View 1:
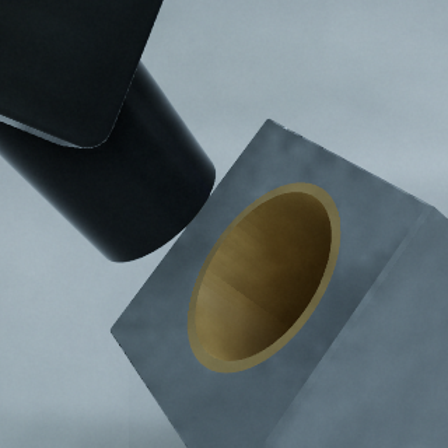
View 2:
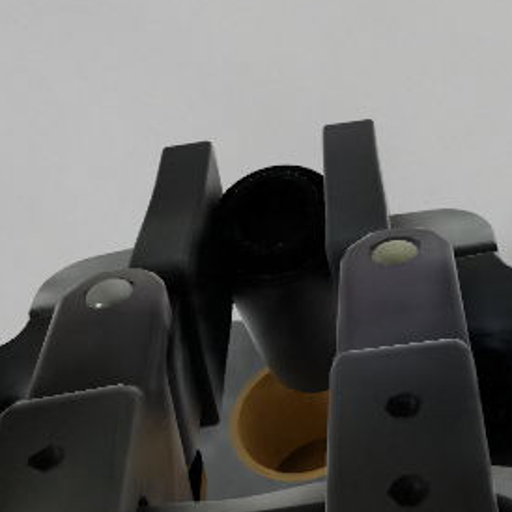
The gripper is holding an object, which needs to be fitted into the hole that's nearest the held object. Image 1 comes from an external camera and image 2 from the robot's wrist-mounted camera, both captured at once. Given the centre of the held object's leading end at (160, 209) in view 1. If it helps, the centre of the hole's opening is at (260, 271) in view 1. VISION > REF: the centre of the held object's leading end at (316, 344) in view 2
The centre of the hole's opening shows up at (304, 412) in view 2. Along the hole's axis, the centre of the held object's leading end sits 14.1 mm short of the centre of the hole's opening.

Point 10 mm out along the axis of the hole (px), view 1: (205, 230)
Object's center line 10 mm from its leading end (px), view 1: (110, 151)
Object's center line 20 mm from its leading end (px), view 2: (291, 269)
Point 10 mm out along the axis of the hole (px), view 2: (292, 369)
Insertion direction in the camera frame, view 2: [0.18, 0.86, 0.48]
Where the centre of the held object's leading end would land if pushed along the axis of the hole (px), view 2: (332, 405)
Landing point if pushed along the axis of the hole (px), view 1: (239, 266)

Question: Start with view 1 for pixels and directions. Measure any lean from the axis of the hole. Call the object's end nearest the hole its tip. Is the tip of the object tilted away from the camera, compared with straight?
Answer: No

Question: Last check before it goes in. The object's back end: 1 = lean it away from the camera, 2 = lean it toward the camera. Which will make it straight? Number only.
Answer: 2

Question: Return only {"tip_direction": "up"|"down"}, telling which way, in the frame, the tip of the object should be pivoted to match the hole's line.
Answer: {"tip_direction": "up"}

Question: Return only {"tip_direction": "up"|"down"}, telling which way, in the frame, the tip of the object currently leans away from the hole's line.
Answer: {"tip_direction": "down"}

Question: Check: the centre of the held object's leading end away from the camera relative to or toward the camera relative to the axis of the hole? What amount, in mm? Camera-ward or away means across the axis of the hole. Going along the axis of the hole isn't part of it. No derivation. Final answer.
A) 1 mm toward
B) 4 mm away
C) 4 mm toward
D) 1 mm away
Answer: B

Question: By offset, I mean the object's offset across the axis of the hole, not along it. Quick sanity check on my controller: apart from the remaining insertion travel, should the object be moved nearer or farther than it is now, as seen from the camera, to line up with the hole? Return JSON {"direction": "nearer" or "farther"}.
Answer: {"direction": "nearer"}

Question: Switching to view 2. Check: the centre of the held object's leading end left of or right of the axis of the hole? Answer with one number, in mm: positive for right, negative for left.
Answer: 5

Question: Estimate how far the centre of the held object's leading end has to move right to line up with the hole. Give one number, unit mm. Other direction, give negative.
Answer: -5
